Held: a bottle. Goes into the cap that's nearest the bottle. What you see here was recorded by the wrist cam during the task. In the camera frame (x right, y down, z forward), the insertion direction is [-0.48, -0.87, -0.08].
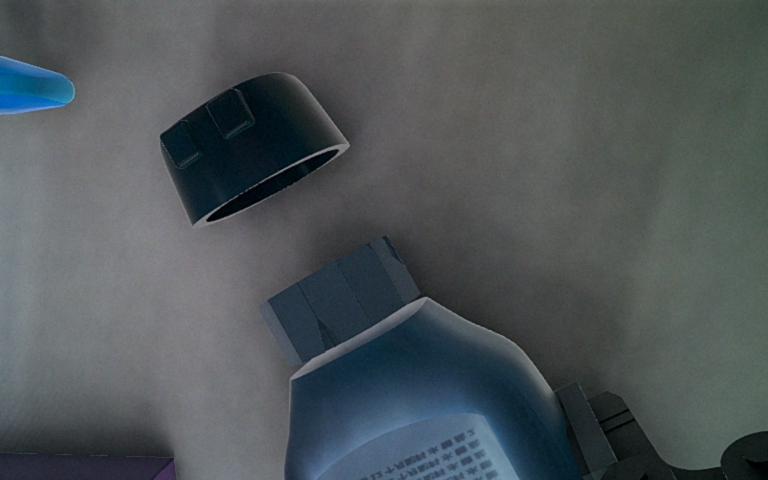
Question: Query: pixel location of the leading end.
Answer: (324, 269)
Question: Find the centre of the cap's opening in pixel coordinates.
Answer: (274, 186)
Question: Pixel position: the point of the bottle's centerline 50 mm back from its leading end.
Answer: (426, 454)
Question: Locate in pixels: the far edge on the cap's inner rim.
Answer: (277, 192)
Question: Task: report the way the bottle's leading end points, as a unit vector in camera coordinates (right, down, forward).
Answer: [-0.49, -0.87, 0.04]
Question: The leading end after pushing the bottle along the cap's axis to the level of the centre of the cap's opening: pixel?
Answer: (276, 185)
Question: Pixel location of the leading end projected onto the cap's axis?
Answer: (322, 271)
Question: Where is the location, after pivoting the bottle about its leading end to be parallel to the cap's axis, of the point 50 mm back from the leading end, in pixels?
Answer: (424, 444)
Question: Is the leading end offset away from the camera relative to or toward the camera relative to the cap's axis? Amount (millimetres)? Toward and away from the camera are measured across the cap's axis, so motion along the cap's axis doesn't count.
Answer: Away, 2 mm
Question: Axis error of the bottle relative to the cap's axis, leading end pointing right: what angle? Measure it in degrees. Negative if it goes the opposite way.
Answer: +1
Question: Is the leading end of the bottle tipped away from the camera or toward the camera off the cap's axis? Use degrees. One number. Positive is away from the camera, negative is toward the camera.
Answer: +7
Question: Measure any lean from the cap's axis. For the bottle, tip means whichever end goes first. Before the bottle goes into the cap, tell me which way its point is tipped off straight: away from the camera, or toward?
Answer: Away
